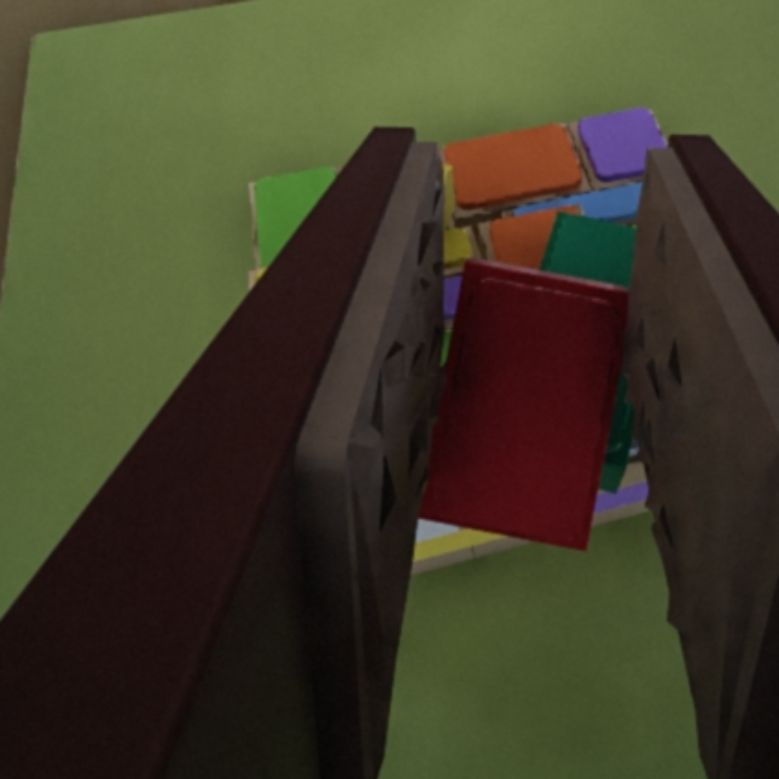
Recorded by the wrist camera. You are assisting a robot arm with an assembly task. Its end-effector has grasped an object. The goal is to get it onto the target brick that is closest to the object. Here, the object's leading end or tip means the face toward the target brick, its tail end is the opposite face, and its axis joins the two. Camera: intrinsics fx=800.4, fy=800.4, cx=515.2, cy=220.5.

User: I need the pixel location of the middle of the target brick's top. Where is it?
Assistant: (589, 319)
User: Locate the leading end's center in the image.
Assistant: (524, 385)
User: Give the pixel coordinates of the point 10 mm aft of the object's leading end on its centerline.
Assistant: (525, 407)
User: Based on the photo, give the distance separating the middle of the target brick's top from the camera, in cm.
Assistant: 9.7 cm
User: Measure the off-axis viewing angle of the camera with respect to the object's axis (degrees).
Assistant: 11°
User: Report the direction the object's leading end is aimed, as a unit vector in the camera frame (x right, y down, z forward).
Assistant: [0.00, 0.01, 1.00]
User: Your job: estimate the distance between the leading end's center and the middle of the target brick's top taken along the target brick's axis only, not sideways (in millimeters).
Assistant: 8.5 mm
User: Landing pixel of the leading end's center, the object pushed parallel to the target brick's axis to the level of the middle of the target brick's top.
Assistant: (523, 416)
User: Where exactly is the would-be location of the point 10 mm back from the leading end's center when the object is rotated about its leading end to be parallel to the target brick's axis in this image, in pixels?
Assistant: (527, 342)
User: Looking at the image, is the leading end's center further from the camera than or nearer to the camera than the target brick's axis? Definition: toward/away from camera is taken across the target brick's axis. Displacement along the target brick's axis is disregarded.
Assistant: Nearer
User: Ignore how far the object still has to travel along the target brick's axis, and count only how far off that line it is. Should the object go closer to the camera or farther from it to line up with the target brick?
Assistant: Farther
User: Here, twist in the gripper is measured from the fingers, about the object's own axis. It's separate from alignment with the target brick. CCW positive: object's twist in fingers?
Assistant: -9°
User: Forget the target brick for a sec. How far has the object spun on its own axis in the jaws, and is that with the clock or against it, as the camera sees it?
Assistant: 9 degrees with the clock
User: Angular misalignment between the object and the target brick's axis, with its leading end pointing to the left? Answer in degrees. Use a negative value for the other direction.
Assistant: 4
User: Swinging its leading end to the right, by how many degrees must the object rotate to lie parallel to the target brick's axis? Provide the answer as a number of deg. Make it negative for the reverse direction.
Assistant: 4
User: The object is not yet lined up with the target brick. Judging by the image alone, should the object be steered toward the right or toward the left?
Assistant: Toward the right
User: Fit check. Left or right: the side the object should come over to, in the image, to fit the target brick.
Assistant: Right
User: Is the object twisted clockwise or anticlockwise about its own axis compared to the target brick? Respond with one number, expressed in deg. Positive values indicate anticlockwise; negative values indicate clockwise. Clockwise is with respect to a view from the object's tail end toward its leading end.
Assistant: 5
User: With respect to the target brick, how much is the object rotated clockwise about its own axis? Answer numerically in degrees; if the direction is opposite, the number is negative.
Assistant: -5
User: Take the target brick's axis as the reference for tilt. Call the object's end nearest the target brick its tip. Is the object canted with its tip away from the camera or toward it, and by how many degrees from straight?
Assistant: Tip away from the camera, 34°
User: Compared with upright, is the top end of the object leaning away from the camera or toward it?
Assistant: toward
